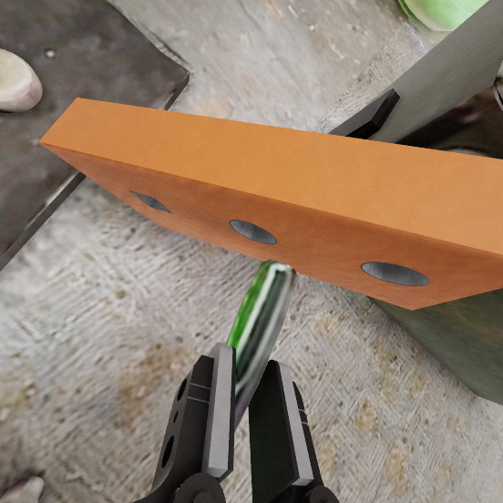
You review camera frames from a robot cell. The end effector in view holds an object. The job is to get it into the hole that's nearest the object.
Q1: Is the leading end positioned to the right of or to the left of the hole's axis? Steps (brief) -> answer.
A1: Leading end at [281, 265], hole at [252, 232]
Gap along the axis ≈ 10.0 mm
Pushed straight in, it lands at [288, 246]
Its miss has a component of 38.3 px to the right
Scale that way ≈ 2.04 px/mm
Offset = 38.3 / 2.04 = 18.8 mm
Final answer: Right
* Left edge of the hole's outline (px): [230, 223]
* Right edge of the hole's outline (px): [275, 241]
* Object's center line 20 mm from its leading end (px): [265, 306]
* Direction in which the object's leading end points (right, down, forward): [0.38, -0.88, 0.29]
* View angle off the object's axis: 79°
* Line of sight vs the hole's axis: 73°
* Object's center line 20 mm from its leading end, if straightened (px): [266, 306]
